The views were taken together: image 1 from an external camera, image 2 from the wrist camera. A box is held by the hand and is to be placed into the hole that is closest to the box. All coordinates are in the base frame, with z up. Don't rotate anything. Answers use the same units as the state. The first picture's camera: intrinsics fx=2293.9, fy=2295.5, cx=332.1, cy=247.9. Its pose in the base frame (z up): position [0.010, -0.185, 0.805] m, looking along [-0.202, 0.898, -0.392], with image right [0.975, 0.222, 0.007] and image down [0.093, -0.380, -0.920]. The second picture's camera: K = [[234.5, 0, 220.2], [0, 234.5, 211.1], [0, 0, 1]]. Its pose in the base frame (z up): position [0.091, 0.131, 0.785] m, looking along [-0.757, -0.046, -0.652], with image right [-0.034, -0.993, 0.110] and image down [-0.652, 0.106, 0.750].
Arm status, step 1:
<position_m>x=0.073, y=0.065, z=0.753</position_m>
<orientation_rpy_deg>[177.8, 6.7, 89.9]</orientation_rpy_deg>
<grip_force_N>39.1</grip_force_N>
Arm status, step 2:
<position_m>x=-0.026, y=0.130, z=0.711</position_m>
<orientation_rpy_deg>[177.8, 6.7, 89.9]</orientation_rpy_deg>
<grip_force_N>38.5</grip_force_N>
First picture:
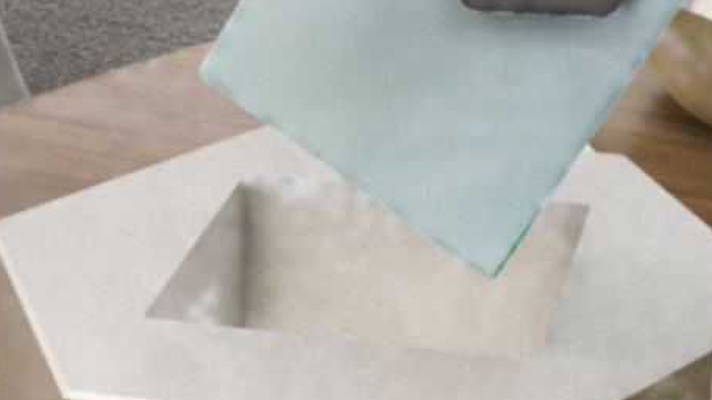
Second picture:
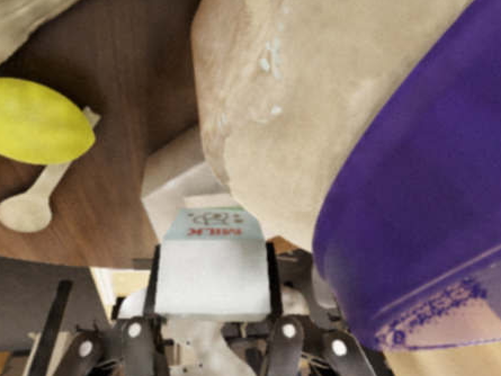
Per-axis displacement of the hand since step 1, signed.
x=-0.099, y=0.065, z=-0.042
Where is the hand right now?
x=-0.026, y=0.130, z=0.711
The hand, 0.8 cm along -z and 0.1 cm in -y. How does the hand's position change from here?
x=0.000, y=-0.001, z=-0.008
